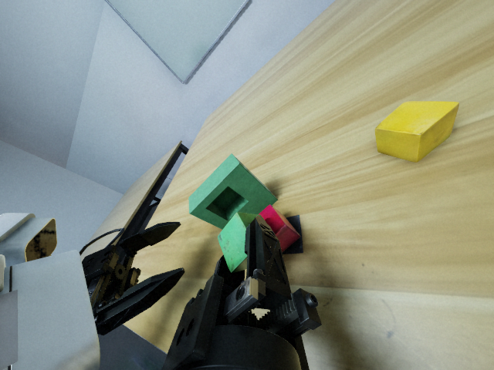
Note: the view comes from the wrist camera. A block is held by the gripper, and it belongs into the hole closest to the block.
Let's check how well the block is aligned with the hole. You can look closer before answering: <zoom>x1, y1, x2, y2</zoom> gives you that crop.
<zoom>160, 160, 290, 290</zoom>
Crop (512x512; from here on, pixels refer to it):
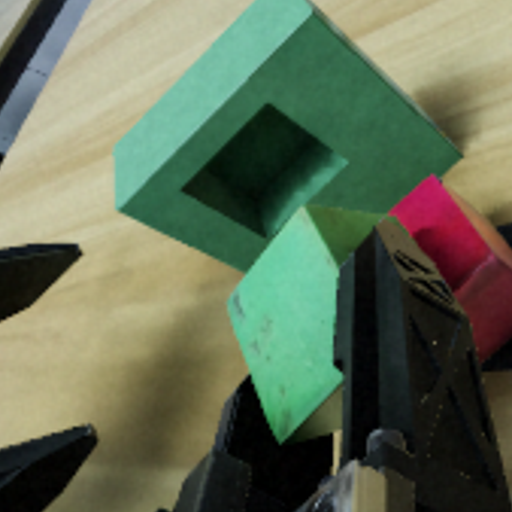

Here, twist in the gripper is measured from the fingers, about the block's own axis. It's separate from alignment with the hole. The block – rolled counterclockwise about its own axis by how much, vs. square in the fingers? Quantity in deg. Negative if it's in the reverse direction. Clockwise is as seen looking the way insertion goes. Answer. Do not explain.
-1

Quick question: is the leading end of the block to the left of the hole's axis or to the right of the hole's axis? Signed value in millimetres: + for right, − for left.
4.0

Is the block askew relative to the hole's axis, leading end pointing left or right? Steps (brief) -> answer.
Leading end at (313, 256)
10 mm back along its center line: (328, 285)
If it were straight, that would be at (324, 283)
The difference has a component of 3.4 px right
At about 3.68 px/mm, that's 3.4 / 3.68 = 0.9 mm
Its tail end leans asin(0.9 / 10) = 5° that way, so its leading end points left
=> Left

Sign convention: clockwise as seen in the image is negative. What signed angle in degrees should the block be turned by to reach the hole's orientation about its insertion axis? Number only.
-14

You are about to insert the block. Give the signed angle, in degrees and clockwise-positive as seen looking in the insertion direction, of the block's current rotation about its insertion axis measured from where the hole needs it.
-14°

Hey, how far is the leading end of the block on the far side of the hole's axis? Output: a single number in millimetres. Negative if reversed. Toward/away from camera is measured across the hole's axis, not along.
-5.7

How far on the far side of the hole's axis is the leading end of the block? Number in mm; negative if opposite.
-5.7

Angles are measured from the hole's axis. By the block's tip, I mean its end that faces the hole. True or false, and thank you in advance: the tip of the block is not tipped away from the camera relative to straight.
True

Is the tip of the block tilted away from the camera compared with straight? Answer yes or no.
no
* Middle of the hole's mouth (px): (268, 175)
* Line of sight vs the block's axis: 62 degrees
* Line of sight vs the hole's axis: 40 degrees
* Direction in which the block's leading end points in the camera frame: [-0.46, -0.62, 0.64]
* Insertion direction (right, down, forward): [-0.34, -0.49, 0.80]
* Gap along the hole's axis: 48.0 mm
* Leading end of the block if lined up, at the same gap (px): (305, 274)
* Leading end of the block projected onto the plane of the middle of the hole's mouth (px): (273, 159)
